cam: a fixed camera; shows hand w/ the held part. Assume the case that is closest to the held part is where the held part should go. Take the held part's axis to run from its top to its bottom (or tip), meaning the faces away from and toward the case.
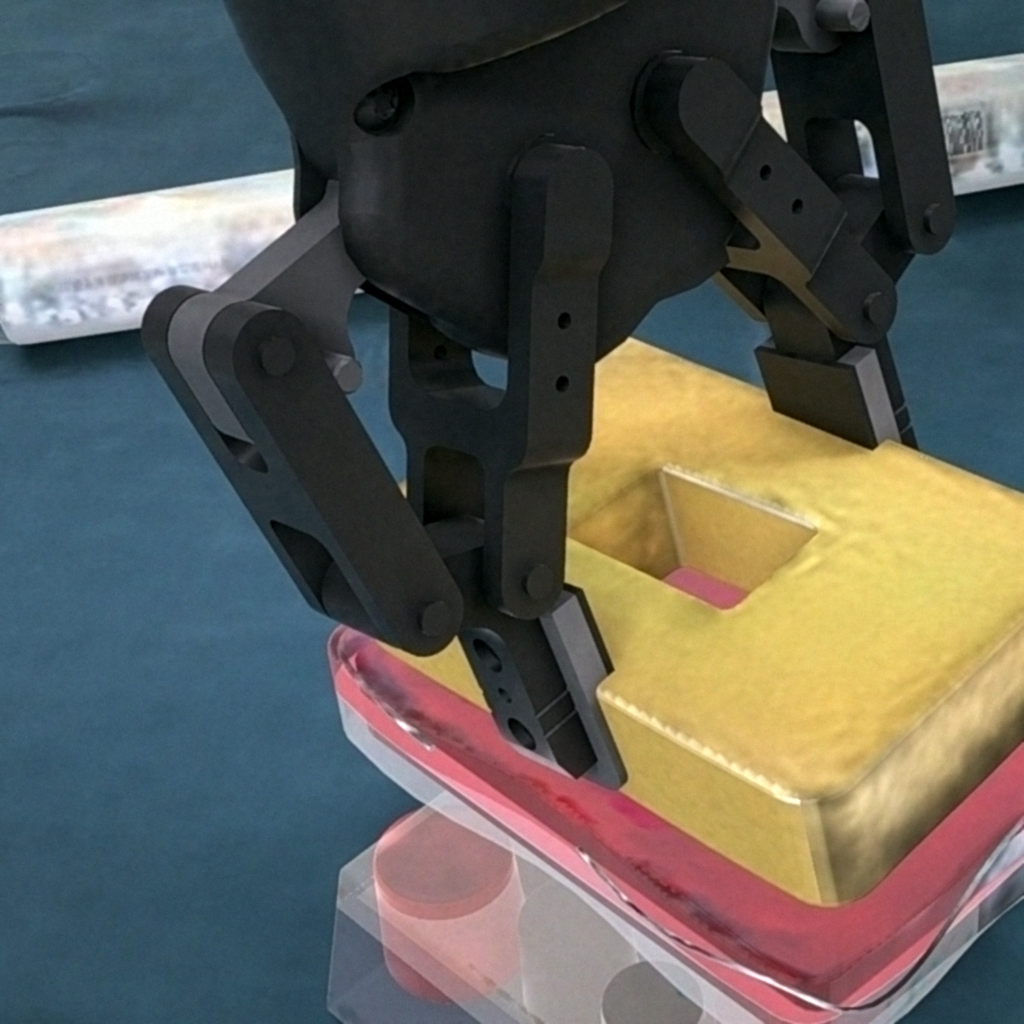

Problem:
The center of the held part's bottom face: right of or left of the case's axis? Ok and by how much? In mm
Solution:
right, 4.0 mm
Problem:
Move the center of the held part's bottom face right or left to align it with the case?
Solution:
left
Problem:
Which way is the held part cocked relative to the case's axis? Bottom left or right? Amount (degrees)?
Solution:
right, 8°
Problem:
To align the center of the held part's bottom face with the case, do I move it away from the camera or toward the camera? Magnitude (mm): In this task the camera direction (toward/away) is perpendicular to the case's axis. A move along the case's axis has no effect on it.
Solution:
away, 3.6 mm
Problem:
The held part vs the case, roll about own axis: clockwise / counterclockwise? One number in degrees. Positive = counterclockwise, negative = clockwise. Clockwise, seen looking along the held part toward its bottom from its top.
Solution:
0
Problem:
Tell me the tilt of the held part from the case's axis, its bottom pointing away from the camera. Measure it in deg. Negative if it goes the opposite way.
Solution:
0
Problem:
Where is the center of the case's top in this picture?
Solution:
[698, 672]
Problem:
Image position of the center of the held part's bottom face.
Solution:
[719, 640]
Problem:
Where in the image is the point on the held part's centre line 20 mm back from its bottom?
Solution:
[699, 553]
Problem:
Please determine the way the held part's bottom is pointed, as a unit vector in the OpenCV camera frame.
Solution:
[0.23, 0.76, 0.61]
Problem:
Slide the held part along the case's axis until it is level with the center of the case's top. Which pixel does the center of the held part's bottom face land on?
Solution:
[722, 685]
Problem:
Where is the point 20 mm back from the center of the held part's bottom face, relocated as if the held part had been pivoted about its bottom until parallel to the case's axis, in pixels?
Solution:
[715, 550]
